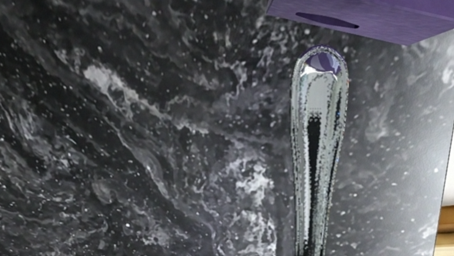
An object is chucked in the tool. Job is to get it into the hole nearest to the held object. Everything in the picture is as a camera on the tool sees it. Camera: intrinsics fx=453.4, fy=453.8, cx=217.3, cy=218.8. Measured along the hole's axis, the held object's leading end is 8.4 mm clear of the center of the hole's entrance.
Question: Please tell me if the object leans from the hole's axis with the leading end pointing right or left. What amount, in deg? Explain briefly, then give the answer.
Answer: Leading end at (321, 45)
50 mm back along its center line: (314, 190)
If it were straight, that would be at (286, 186)
The difference has a component of 27.2 px right
At about 2.79 px/mm, that's 27.2 / 2.79 = 9.7 mm
Its tail end leans asin(9.7 / 50) = 11° that way, so its leading end points left
Answer: left, 11°

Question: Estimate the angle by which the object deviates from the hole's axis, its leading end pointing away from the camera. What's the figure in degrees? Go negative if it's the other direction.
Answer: 4

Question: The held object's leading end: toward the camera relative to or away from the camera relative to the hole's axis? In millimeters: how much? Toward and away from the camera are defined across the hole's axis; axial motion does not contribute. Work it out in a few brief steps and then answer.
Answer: Leading end at (321, 45), hole at (327, 20)
Gap along the axis ≈ 8.4 mm
Pushed straight in, it lands at (327, 19)
Its miss has a component of 1.2 px toward the camera
Scale that way ≈ 0.73 px/mm
Offset = 1.2 / 0.73 = 1.6 mm
Answer: toward, 1.6 mm
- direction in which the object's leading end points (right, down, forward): [0.02, -0.99, -0.13]
